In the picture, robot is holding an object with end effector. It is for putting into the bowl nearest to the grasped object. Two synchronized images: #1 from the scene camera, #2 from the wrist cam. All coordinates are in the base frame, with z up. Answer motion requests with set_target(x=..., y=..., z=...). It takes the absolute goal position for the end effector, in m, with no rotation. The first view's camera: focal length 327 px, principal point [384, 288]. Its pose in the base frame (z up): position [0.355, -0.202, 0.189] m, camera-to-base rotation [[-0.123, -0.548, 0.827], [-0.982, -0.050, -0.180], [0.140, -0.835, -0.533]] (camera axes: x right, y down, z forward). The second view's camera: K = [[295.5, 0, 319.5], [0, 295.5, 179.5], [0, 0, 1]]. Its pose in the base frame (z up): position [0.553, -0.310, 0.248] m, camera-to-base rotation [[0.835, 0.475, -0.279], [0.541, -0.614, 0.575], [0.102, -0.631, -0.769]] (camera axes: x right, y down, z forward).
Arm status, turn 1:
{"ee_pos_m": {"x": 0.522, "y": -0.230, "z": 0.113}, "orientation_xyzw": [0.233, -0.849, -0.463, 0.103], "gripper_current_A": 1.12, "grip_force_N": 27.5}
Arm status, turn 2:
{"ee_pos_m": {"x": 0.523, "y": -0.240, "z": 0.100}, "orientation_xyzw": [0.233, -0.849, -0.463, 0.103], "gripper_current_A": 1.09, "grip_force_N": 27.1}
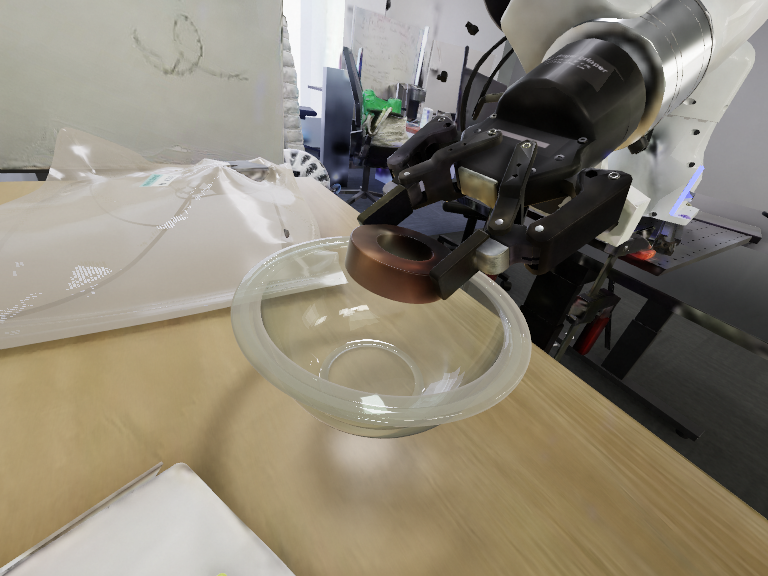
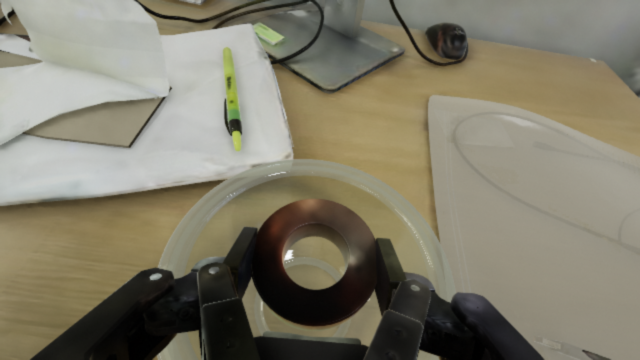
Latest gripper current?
1.09 A

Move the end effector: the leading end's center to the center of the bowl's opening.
set_target(x=0.519, y=-0.235, z=0.087)

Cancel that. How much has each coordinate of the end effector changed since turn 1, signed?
{"x": 0.001, "y": -0.010, "z": -0.013}
